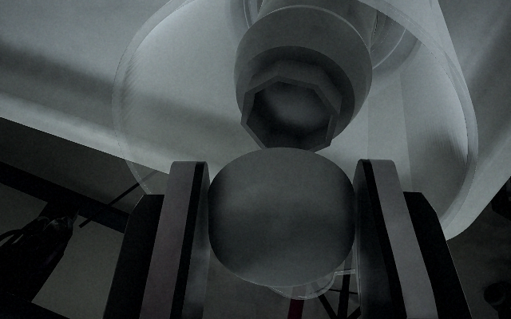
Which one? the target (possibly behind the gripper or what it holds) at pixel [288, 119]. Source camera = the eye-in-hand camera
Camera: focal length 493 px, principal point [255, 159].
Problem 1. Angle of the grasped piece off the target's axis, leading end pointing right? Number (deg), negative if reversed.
-11
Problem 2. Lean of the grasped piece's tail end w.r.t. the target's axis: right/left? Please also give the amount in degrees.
Right, 11°
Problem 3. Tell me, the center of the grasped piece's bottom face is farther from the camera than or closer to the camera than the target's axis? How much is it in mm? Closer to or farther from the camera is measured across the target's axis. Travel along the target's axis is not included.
Farther, 2.9 mm
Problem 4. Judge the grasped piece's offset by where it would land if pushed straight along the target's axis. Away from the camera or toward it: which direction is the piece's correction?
Toward the camera.
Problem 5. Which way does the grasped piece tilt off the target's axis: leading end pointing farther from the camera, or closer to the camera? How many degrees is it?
Farther, 3°
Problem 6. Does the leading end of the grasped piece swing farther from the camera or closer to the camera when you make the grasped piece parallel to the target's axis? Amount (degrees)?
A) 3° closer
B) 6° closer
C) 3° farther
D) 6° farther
A
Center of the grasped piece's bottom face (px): [280, 205]
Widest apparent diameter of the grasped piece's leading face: 148 px
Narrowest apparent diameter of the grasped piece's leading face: 105 px
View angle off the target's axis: 37°
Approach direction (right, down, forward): [0.22, -0.64, 0.74]
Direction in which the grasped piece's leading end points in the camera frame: [0.02, -0.64, 0.77]
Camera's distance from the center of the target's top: 12.2 cm
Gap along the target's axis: 25.9 mm
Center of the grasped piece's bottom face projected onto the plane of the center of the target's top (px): [299, 132]
